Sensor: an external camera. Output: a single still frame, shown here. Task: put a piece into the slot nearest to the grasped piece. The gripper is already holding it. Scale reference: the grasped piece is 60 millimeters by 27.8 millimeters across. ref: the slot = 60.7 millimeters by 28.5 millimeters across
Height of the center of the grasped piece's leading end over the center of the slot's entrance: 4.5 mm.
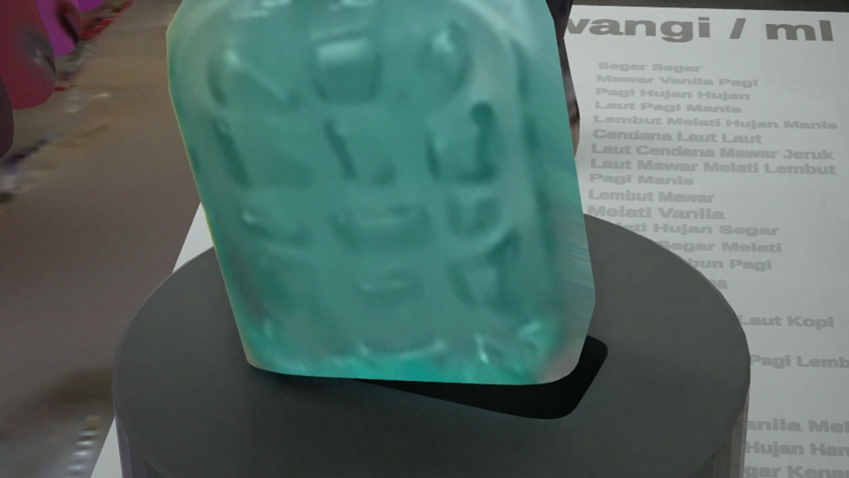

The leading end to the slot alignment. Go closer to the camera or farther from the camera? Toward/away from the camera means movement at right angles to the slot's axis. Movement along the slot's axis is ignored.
Farther
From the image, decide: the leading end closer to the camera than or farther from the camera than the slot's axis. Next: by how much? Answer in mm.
Closer, 2 mm
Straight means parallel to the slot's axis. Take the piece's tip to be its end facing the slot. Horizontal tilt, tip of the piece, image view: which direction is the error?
Right
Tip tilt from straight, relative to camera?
6° away from the camera.
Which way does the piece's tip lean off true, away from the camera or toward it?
Away
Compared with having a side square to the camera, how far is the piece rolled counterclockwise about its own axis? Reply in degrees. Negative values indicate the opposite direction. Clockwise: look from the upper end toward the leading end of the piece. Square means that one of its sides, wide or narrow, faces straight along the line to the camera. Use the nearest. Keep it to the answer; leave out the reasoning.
-23
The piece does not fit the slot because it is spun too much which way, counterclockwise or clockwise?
counterclockwise
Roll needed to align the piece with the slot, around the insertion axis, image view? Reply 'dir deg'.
cw 8
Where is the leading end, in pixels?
(421, 333)
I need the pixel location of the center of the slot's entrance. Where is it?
(430, 347)
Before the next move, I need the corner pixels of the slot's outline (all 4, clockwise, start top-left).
(311, 275), (618, 339), (563, 427), (241, 354)
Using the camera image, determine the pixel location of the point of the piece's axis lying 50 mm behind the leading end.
(369, 97)
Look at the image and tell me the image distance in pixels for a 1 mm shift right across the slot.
5.6
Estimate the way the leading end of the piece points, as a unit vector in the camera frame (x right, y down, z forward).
[0.17, 0.79, 0.59]
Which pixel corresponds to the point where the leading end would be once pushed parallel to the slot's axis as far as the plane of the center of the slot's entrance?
(422, 354)
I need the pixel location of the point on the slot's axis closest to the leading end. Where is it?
(429, 325)
